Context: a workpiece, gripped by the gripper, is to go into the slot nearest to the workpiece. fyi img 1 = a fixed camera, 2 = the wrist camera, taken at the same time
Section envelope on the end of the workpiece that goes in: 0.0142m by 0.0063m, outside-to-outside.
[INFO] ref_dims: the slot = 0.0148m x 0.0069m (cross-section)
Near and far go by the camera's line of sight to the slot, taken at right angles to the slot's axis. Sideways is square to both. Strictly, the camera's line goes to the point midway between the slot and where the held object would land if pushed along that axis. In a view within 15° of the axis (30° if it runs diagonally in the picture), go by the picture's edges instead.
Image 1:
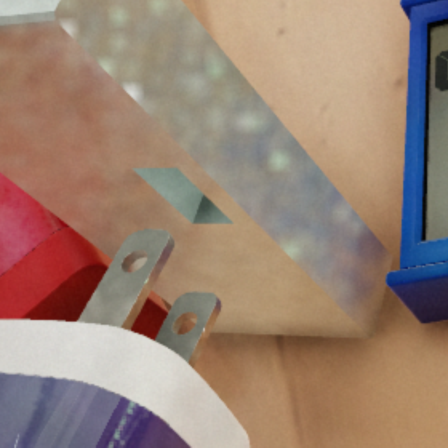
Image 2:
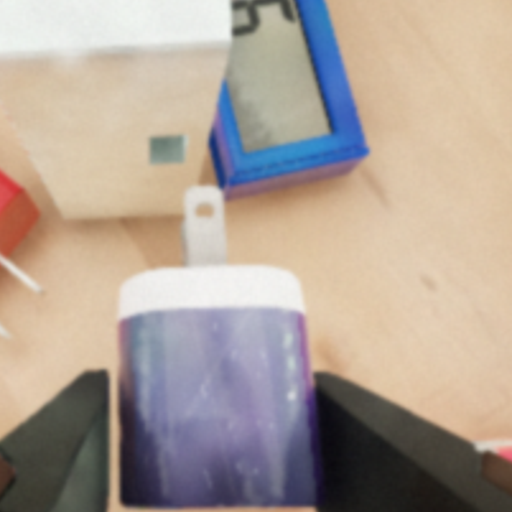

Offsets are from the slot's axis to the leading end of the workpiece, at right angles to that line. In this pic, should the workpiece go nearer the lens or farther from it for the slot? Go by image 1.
Farther
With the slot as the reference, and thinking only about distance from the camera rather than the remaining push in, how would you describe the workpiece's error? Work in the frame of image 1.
Closer to the camera than the target
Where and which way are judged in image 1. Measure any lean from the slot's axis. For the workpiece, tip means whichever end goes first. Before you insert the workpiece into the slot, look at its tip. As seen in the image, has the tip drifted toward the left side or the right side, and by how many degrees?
The right side, 7 degrees
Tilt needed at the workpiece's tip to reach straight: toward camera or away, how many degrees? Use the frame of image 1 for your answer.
Toward, 7°
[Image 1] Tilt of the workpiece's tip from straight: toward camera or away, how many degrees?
Away, 7°
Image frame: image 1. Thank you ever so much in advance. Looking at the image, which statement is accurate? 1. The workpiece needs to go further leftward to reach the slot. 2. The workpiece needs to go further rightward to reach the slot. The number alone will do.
1
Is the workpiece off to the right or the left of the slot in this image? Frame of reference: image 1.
The right
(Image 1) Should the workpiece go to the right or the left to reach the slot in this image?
The left
